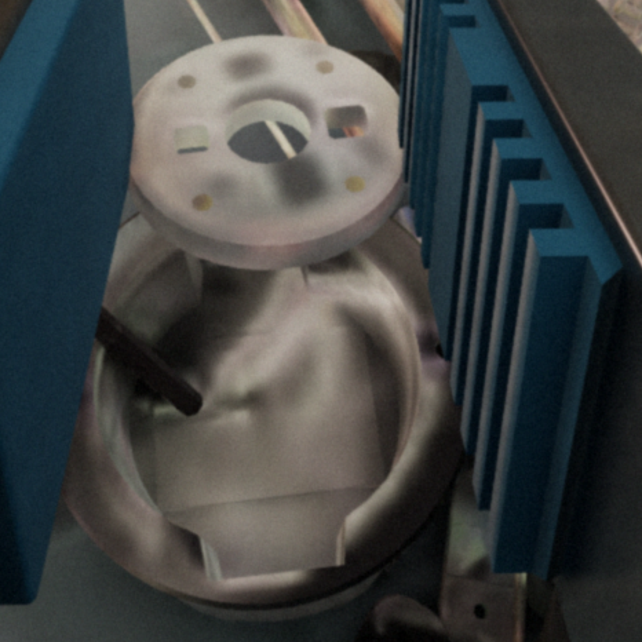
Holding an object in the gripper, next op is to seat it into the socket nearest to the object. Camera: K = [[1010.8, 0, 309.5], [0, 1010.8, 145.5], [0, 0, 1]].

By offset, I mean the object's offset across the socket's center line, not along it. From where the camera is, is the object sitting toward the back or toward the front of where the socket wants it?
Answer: back

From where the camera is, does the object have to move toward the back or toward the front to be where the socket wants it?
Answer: front

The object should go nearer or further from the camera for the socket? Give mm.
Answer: Nearer, 10.2 mm.

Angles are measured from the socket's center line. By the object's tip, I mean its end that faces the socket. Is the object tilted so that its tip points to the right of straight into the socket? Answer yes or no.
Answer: no

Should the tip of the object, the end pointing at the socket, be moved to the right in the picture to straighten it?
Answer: Yes

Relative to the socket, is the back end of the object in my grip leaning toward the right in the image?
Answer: Yes

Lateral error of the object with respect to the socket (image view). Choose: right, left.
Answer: Right

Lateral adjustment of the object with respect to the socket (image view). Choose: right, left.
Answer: Left

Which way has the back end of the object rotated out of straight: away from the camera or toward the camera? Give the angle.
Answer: Away from the camera, 14°

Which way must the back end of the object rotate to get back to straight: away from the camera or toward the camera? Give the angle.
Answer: Toward the camera, 14°

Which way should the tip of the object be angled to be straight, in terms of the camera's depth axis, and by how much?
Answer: Away from the camera, 14°
